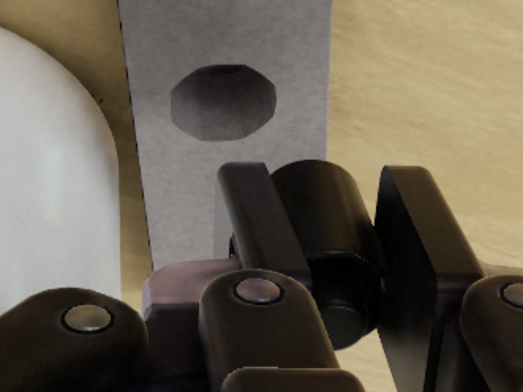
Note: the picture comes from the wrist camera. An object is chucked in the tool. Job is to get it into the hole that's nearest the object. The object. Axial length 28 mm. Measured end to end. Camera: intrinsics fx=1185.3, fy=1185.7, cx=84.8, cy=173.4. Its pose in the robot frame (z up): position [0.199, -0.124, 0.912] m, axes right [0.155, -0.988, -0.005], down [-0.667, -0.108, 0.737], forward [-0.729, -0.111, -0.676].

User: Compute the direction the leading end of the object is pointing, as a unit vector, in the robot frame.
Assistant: [-0.18, -0.05, -0.98]
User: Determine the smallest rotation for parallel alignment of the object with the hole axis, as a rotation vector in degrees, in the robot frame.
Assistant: [3, -10, 0]
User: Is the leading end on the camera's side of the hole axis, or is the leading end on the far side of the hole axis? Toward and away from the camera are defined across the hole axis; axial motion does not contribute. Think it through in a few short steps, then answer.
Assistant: Leading end at (307, 199), hole at (222, 104)
Gap along the axis ≈ 24.7 mm
Pushed straight in, it lands at (289, 87)
Its miss has a component of 6.9 px towards the camera
Scale that way ≈ 4.28 px/mm
Offset = 6.9 / 4.28 = 1.6 mm
=> Camera's side
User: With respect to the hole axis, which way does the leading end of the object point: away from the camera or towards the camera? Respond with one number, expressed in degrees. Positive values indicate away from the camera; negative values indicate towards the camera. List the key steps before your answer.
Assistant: Leading end at (307, 199)
20 mm back along its center line: (324, 288)
If it were straight, that would be at (324, 306)
The difference has a component of 15.9 px towards the camera
At about 4.23 px/mm, that's 15.9 / 4.23 = 3.8 mm
Its rear end leans asin(3.8 / 20) = 11° that way, so its leading end points away from the camera
=> 11
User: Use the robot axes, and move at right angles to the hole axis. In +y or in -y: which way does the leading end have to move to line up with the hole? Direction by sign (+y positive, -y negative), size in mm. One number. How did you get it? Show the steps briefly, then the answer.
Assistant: Move right ≈ -11.3 mm, along [0.35, -0.94, 0.00]
Move away from the camera ≈ 1.6 mm, along [-0.94, -0.35, 0.00]
y: -11.3 × -0.94 + 1.6 × -0.35 = 10.1 mm
=> 10.1
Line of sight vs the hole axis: 44°
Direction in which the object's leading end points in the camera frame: [0.03, -0.60, 0.80]
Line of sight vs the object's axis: 39°
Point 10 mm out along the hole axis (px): (226, 147)
